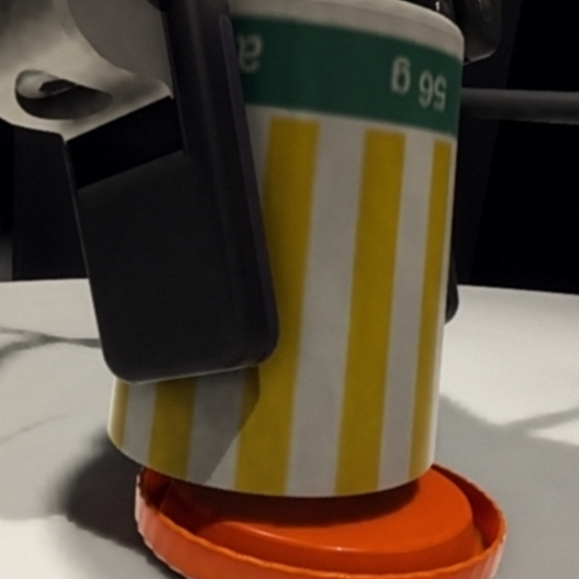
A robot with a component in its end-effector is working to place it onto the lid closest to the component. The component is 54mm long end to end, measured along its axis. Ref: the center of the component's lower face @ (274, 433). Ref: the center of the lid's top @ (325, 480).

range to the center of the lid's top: 11.2 cm
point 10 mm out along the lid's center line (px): (334, 413)
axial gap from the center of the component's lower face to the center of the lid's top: 4.7 mm
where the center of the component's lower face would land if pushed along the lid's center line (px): (270, 463)
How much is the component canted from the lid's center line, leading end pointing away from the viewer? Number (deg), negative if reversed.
0
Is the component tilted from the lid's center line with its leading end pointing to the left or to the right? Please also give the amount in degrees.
right, 1 degree
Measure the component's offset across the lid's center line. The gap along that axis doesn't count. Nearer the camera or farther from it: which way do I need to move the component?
Nearer the camera.
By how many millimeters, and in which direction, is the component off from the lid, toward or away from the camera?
4.1 mm away from the camera
